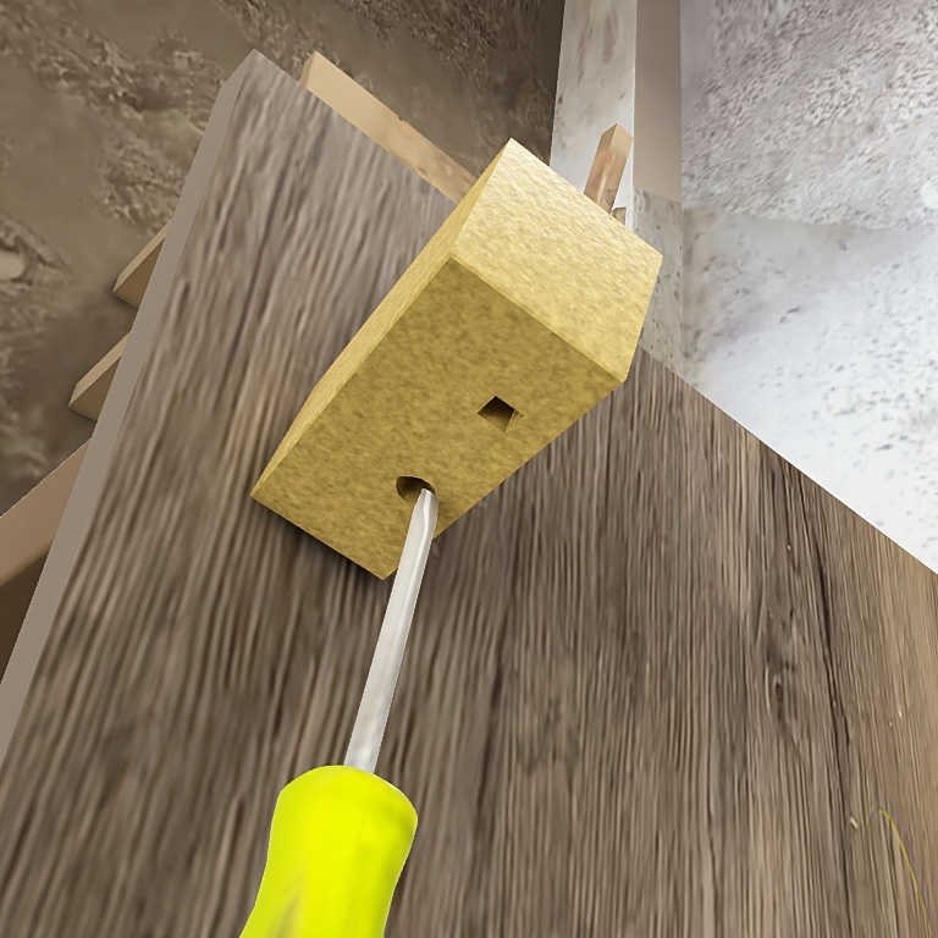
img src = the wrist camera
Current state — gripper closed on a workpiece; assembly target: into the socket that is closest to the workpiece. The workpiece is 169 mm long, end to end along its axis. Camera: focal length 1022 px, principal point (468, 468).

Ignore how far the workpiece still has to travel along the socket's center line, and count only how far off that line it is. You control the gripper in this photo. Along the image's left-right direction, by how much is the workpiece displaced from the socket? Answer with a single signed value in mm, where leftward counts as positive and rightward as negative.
-3 mm
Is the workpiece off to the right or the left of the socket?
It's off to the right.
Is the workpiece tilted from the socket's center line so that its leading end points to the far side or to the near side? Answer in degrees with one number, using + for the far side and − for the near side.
11
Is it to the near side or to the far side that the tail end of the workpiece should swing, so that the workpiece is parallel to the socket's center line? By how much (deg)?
11 deg to the far side
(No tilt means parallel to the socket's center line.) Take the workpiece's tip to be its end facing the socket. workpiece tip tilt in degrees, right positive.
-6
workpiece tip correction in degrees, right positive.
6
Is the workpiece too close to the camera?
Yes.
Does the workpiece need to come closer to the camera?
No.
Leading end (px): (430, 494)
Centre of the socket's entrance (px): (416, 491)
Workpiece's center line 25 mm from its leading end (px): (409, 576)
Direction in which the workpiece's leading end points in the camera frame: [0.14, -0.62, 0.77]
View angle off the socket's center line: 52 deg
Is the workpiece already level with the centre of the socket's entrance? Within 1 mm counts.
Yes
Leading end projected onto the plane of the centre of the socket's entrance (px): (431, 492)
